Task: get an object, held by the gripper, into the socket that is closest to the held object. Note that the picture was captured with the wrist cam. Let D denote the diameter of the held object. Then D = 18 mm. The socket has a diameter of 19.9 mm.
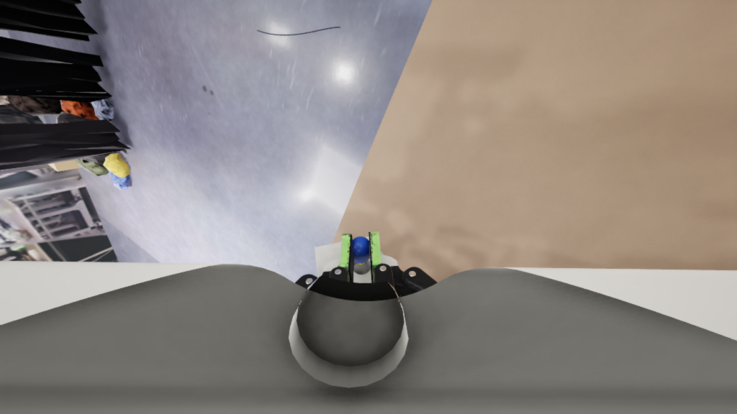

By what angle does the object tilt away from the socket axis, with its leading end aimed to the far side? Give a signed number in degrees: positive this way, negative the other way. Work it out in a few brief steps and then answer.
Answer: Leading end at (361, 260)
30 mm back along its center line: (360, 249)
If it were straight, that would be at (361, 248)
The difference has a component of 0.7 px to the near side
At about 1.09 px/mm, that's 0.7 / 1.09 = 0.6 mm
Its rear end leans asin(0.6 / 30) = 1° that way, so its leading end points to the far side
=> 1
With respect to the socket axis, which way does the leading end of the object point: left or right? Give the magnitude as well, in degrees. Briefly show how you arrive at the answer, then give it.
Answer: Leading end at (361, 260)
30 mm back along its center line: (360, 249)
If it were straight, that would be at (361, 248)
The difference has a component of 0.6 px left
At about 1.16 px/mm, that's 0.6 / 1.16 = 0.5 mm
Its rear end leans asin(0.5 / 30) = 1° that way, so its leading end points right
=> right, 1°
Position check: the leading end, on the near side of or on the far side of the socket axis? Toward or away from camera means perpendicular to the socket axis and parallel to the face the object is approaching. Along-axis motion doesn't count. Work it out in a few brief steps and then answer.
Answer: Leading end at (361, 260), socket at (361, 264)
Gap along the axis ≈ 1.5 mm
Pushed straight in, it lands at (361, 260)
Its miss has a component of 3.4 px to the far side
Scale that way ≈ 0.99 px/mm
Offset = 3.4 / 0.99 = 3.4 mm
=> far side
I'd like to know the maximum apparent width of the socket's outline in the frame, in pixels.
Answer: 20 px
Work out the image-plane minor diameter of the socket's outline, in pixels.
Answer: 20 px
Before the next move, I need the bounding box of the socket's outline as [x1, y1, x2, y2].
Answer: [351, 254, 371, 274]
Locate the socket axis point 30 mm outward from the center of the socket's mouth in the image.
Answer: (361, 252)
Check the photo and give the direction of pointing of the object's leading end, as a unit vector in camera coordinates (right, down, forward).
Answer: [-0.01, 0.54, 0.84]
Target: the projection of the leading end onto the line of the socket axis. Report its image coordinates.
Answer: (361, 263)
